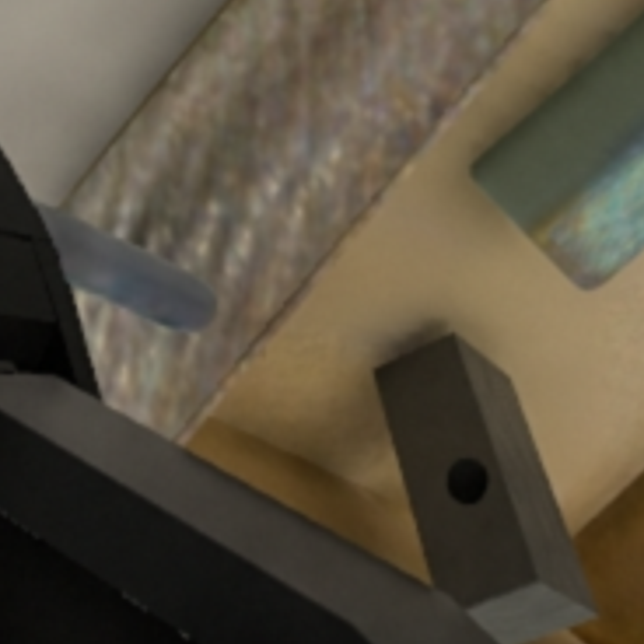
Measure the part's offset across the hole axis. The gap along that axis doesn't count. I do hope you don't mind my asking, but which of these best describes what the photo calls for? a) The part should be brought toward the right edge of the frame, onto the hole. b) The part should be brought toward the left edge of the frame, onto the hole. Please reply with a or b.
b
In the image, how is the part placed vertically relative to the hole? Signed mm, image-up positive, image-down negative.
-6 mm
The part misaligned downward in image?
Yes
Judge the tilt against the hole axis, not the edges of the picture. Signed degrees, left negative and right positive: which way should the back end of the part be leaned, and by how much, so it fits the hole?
+7°
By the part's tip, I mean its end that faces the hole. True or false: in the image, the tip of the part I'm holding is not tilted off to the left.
True
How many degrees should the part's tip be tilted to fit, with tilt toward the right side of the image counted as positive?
-7°
